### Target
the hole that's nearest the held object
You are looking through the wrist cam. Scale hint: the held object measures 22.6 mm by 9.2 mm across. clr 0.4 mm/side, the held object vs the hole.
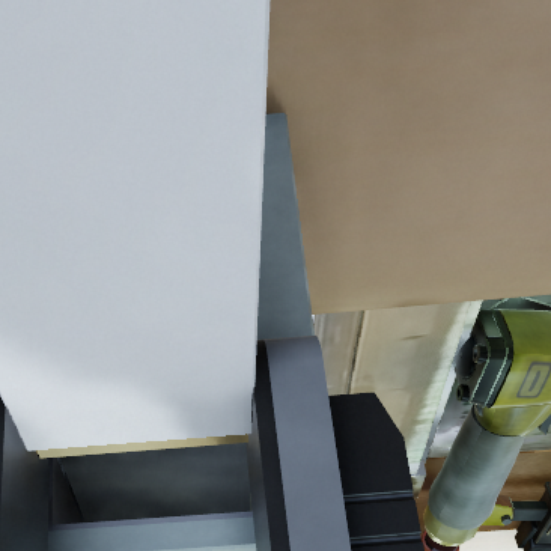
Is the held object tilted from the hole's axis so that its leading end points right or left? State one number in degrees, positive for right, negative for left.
0
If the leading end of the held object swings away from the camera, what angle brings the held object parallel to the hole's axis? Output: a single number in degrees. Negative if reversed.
-2
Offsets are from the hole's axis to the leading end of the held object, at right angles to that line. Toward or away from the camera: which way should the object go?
Toward the camera
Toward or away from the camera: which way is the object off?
Away from the camera
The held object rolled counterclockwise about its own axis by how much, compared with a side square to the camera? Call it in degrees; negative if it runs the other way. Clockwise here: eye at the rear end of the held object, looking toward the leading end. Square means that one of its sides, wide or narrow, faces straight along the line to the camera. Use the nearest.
-7
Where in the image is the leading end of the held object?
(143, 431)
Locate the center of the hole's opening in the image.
(154, 478)
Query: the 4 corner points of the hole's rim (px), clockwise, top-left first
(53, 446), (252, 432), (259, 510), (52, 525)
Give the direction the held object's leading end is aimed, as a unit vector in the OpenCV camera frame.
[0.03, 0.40, 0.91]
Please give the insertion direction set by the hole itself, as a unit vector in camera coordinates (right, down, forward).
[0.04, 0.43, 0.90]
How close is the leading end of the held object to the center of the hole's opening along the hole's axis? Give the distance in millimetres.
8 mm
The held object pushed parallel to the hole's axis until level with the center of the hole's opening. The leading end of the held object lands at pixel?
(150, 465)
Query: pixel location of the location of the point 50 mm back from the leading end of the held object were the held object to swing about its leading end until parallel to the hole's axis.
(61, 38)
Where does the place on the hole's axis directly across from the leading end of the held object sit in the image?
(147, 444)
